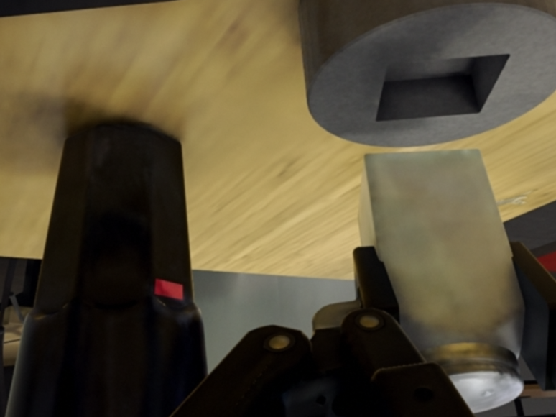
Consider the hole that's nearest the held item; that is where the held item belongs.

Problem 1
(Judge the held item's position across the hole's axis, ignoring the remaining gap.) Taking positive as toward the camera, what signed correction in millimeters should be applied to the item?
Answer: +11.8 mm
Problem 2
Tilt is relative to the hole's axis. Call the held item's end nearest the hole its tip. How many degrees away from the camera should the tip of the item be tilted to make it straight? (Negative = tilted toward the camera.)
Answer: -15.0°
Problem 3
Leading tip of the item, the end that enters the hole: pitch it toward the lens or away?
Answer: Toward the lens
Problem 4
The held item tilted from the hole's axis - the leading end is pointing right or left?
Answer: Left
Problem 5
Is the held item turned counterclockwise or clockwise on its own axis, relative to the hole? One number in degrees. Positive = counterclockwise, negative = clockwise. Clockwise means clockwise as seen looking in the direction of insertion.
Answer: -0.6
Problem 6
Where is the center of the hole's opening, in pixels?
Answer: (437, 90)
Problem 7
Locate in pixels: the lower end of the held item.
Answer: (414, 184)
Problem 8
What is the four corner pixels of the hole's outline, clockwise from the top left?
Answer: (387, 63), (511, 53), (479, 113), (375, 121)
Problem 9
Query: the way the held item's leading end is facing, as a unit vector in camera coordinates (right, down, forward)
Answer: [-0.04, -0.76, 0.65]
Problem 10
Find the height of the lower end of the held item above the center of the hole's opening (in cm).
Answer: 2.50
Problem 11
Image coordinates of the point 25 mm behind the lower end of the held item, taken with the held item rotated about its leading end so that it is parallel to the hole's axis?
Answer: (428, 262)
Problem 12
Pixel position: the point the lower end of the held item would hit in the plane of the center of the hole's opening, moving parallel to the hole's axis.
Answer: (402, 115)
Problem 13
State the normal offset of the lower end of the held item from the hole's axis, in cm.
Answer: 1.73
